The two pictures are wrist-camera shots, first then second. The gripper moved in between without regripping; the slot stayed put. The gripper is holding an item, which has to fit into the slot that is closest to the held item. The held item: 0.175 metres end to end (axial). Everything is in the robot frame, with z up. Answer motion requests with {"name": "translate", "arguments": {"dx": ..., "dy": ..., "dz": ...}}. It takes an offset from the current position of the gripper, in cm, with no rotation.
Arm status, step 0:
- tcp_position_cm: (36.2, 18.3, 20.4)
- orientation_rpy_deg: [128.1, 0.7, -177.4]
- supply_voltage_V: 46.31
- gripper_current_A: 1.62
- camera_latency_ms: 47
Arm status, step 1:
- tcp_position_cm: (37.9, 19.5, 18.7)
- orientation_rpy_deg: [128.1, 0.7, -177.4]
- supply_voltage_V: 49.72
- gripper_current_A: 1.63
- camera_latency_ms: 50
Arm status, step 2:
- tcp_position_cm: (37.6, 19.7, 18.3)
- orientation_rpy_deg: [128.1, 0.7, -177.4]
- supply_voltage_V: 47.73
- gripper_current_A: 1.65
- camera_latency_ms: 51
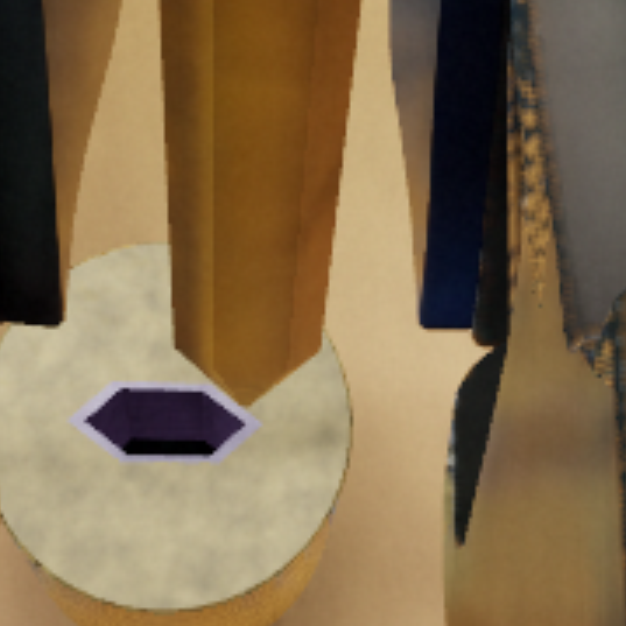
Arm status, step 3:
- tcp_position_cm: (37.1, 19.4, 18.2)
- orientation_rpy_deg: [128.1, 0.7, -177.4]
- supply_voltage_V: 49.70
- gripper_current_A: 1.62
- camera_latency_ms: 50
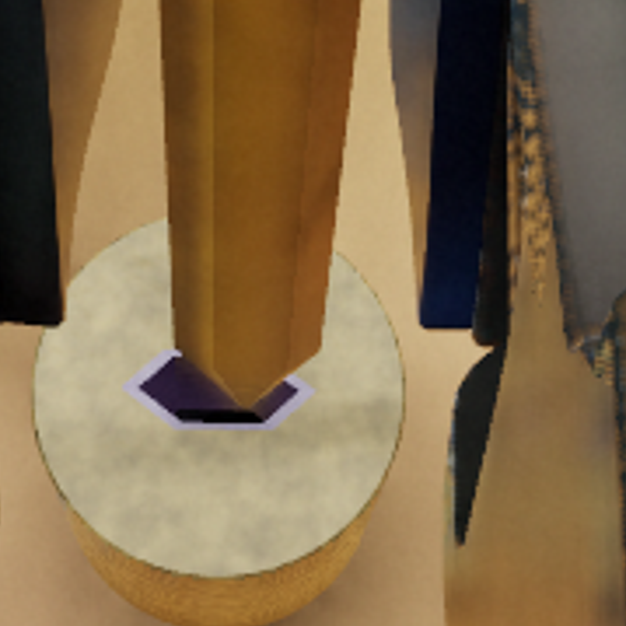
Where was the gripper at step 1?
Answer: (37.9, 19.5, 18.7)
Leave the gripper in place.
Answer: {"name": "translate", "arguments": {"dx": 0.0, "dy": 0.0, "dz": 0.0}}
